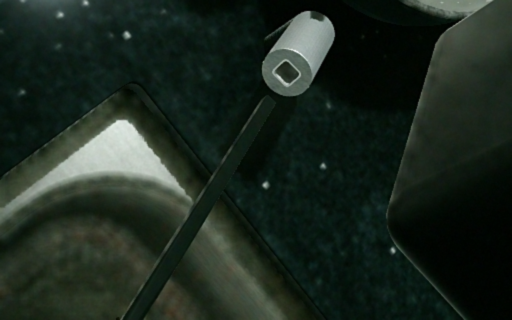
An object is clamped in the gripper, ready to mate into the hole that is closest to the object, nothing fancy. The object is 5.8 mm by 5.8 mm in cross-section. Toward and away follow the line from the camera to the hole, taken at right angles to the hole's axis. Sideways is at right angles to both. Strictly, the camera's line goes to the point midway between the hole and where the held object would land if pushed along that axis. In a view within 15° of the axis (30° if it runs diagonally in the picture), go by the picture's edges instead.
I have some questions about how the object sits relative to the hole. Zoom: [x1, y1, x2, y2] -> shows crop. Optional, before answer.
[230, 30, 340, 140]
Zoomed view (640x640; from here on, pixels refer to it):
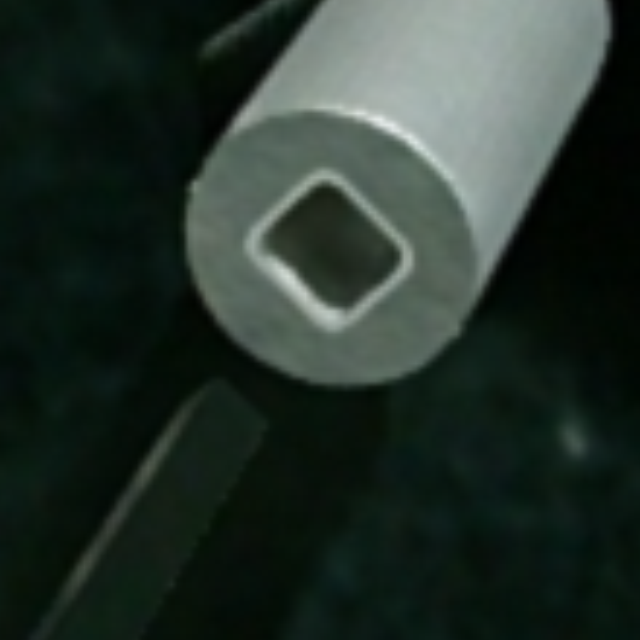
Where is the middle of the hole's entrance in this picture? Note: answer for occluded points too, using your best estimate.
[329, 251]
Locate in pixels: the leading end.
[225, 414]
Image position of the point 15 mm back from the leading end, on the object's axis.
[167, 506]
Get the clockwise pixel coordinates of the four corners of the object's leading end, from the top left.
[175, 409], [223, 367], [275, 420], [227, 461]
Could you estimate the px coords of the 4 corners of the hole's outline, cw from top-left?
[248, 245], [326, 173], [411, 258], [332, 328]
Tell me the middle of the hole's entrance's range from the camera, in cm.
28.1 cm
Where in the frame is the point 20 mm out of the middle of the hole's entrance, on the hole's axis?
[259, 361]
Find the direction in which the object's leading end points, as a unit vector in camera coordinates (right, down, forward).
[0.30, -0.54, 0.79]
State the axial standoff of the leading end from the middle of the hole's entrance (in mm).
23.3
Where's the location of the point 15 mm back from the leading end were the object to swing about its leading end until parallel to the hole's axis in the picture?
[165, 508]
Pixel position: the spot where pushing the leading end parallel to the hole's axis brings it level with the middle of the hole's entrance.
[307, 284]
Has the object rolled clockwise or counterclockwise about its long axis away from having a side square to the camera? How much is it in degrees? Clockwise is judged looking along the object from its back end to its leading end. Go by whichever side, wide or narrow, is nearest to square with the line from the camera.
15 degrees clockwise
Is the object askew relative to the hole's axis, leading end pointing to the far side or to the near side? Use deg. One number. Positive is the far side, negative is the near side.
1
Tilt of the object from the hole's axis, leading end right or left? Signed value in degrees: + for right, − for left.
0
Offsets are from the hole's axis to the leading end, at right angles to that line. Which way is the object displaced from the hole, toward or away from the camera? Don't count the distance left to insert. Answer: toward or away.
away
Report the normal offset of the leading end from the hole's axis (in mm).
3.8
